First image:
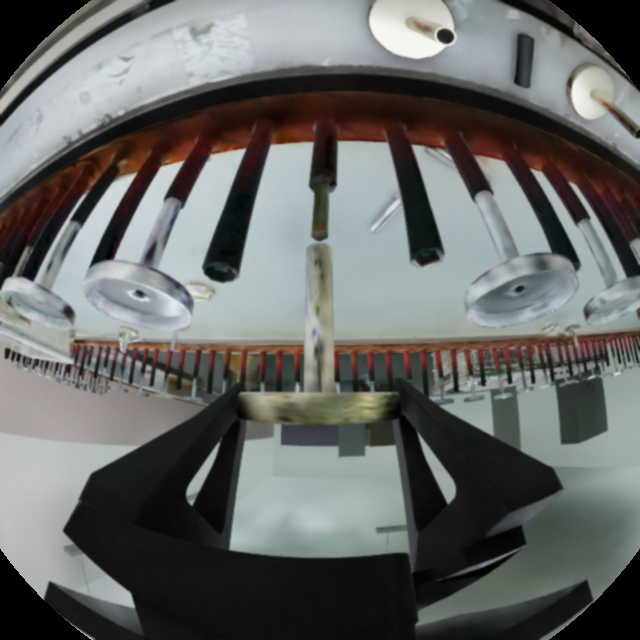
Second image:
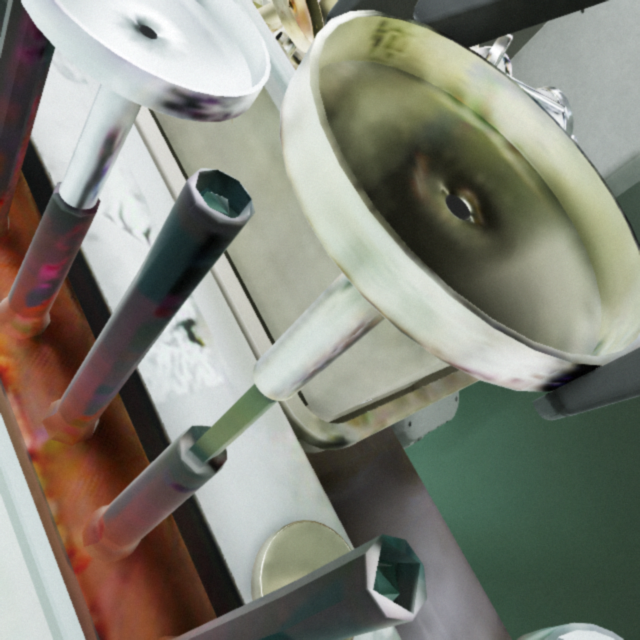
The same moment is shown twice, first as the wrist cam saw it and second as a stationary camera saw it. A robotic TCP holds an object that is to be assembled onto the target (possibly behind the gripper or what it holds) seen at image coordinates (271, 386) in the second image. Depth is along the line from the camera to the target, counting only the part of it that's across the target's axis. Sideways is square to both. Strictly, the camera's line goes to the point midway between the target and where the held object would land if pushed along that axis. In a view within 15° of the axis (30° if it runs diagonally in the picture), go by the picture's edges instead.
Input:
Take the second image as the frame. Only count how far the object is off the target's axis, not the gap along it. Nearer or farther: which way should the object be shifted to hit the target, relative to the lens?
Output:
Farther
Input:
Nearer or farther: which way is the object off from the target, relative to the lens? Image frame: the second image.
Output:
Nearer
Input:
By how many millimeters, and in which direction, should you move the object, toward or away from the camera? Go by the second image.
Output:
2.5 mm away from the camera
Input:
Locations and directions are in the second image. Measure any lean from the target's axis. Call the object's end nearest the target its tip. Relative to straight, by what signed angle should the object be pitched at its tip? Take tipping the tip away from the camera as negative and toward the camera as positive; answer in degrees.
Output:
+6°
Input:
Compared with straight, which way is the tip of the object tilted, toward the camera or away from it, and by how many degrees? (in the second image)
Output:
Away from the camera, 6°
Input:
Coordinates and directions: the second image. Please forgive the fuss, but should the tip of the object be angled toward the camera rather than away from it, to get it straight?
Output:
Yes
